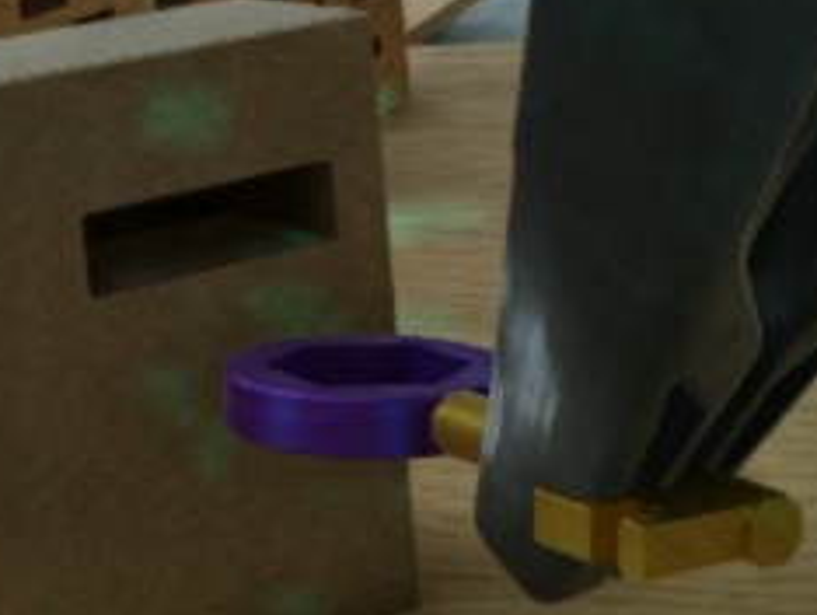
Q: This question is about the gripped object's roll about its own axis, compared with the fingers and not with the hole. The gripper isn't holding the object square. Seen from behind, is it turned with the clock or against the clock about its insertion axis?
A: It's turned with the clock.
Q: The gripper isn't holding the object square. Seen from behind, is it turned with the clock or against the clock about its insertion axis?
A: It's turned with the clock.
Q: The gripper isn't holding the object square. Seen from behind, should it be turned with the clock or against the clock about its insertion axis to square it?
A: It should be turned against the clock.
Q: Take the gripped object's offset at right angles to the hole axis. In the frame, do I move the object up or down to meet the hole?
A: up
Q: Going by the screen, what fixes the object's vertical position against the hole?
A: Bring it higher
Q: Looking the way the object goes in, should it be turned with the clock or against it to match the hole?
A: Against it
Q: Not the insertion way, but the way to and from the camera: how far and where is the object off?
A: 3 mm too far from the camera
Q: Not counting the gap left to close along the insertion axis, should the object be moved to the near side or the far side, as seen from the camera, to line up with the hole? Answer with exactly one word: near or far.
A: near
